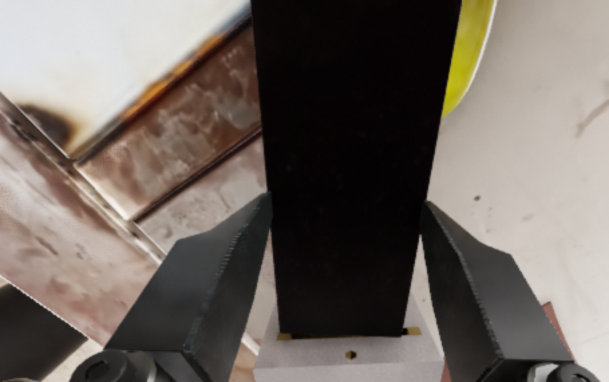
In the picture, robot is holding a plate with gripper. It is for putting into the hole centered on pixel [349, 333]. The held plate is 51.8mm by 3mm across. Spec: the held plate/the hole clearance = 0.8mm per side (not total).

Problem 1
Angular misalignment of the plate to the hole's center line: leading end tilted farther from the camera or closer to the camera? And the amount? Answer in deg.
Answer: 1° farther
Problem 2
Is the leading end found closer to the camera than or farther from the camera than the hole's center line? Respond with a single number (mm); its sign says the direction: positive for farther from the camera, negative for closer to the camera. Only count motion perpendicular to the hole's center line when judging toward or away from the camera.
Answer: -4.8
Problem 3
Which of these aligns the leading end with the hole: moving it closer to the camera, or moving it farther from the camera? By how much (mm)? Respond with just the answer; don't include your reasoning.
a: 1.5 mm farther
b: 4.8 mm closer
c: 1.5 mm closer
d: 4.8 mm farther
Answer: d
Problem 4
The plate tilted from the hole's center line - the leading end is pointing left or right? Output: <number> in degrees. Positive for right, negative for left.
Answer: -3
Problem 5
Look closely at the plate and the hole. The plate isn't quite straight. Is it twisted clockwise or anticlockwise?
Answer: clockwise
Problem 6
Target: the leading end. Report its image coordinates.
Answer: x=340, y=333
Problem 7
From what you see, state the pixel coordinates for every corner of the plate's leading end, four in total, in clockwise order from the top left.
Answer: x=280, y=329, x=400, y=333, x=401, y=338, x=279, y=334
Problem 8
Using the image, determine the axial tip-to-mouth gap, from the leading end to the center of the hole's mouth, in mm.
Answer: 4.2
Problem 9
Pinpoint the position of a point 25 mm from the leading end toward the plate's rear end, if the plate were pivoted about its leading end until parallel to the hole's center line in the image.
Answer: x=339, y=283
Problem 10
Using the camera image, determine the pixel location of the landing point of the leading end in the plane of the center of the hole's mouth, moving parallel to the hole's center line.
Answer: x=341, y=341
